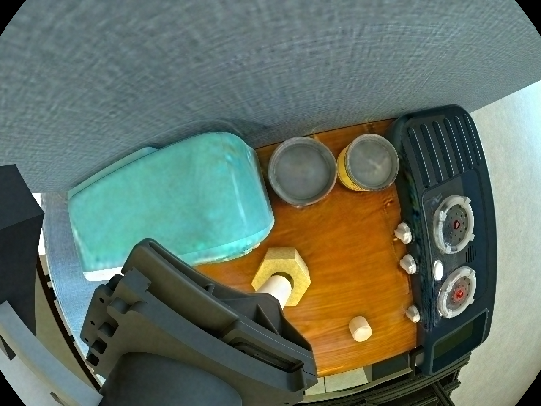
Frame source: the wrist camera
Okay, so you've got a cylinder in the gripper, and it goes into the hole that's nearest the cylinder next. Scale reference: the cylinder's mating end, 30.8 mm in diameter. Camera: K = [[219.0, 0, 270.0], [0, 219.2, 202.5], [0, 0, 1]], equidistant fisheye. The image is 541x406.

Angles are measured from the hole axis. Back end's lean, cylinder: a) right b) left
b
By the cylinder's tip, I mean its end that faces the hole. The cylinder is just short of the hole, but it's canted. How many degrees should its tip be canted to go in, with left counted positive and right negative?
+11°
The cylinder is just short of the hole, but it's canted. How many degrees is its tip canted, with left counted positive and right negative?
-11°
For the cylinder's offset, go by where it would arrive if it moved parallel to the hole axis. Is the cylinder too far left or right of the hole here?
left
